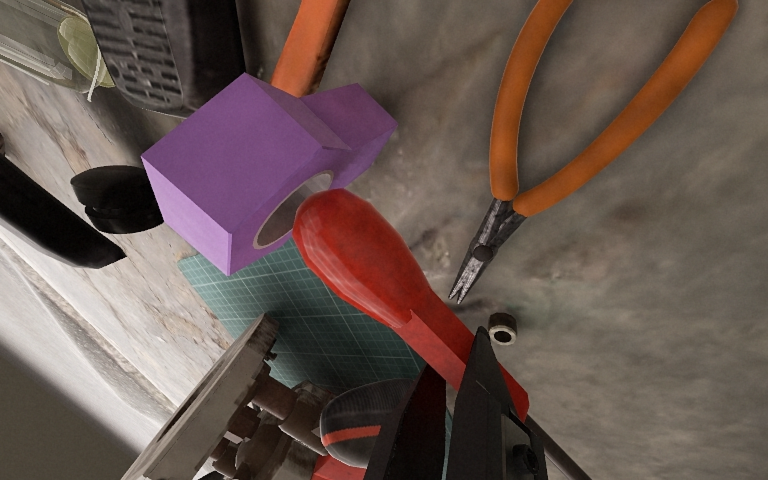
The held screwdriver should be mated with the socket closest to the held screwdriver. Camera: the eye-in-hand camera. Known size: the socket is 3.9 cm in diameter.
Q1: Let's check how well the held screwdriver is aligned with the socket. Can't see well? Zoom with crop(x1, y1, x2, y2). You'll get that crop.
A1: crop(220, 30, 560, 370)
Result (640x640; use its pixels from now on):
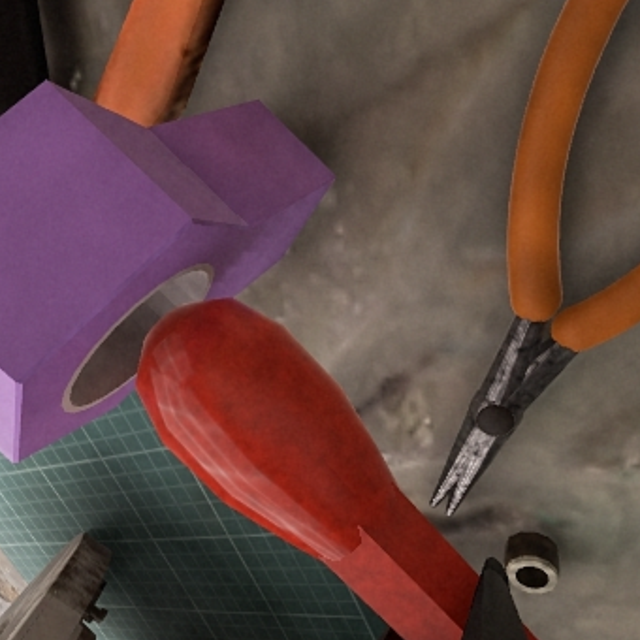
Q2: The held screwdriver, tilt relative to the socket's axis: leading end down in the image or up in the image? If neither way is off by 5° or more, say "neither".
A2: neither
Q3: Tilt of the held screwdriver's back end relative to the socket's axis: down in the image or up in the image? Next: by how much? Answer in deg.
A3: 3° down
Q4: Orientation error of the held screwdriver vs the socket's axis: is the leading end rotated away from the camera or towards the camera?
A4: Away
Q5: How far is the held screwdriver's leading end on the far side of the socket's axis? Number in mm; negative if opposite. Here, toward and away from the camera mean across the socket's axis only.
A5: -2.0
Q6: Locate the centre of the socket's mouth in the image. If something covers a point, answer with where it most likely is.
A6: [144, 339]
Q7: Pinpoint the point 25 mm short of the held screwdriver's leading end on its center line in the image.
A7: [251, 410]
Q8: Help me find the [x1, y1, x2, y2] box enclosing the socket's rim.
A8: [69, 270, 208, 406]
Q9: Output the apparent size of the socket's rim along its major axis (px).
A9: 189
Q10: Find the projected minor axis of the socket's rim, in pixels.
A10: 48
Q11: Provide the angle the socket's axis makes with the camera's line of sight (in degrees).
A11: 76
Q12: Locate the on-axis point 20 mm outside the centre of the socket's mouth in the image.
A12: [213, 403]
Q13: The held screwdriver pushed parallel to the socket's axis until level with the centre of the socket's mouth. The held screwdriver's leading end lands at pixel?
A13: [161, 319]
